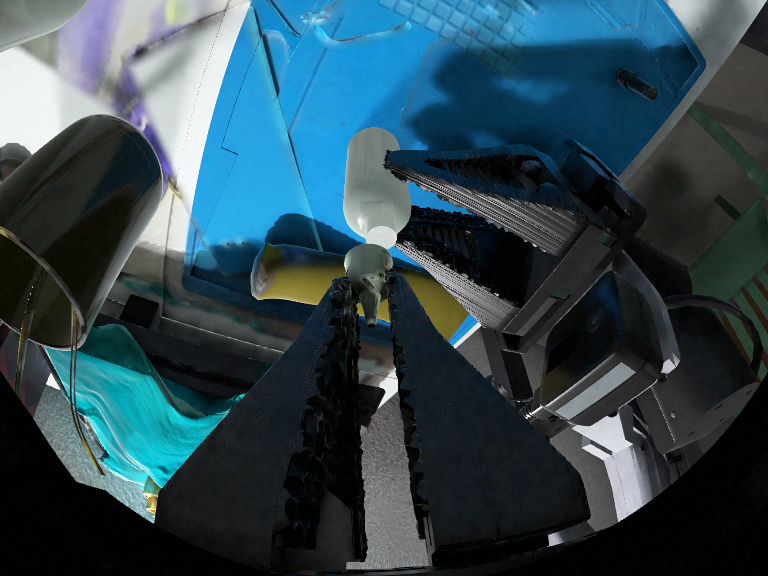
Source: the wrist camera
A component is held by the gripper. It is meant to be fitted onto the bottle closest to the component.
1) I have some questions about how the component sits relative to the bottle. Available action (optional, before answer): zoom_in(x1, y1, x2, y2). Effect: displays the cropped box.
zoom_in(250, 160, 450, 360)
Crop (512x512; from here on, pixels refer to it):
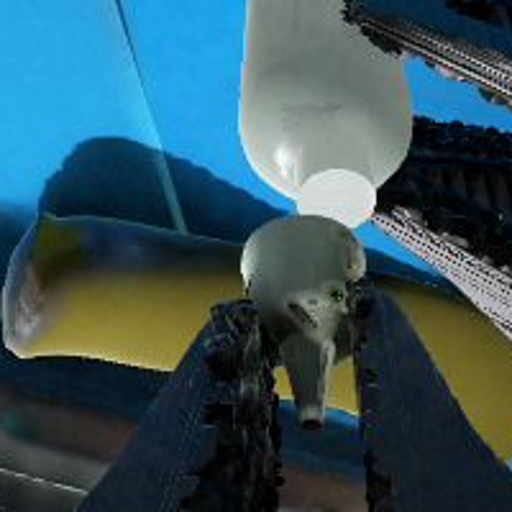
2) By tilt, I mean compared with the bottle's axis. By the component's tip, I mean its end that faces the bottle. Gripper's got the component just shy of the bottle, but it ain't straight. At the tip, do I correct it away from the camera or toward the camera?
Away
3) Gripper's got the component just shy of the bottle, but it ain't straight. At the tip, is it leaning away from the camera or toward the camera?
Toward
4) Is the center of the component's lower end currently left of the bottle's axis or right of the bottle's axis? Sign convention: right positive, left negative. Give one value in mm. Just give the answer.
-4.6
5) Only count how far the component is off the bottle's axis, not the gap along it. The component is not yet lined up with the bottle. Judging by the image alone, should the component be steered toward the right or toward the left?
Toward the right
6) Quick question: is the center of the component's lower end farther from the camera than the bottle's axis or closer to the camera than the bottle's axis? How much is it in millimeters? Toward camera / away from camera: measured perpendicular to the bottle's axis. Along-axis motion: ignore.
3.7 mm closer
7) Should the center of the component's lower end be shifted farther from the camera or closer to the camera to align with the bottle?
farther
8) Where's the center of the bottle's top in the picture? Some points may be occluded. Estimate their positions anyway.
(336, 201)
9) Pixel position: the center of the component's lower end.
(303, 258)
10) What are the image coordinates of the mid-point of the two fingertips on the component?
(309, 330)
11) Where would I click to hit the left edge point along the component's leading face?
(241, 262)
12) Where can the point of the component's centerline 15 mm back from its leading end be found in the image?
(307, 357)
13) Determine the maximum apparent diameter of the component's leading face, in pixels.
123
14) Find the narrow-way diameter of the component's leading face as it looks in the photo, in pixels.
85
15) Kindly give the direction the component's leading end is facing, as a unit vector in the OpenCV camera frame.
[-0.06, -0.77, 0.63]
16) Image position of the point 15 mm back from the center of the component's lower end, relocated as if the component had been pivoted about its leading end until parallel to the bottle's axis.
(306, 350)
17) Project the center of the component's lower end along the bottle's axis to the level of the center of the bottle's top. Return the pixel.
(300, 181)
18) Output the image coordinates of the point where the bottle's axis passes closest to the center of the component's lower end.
(342, 278)
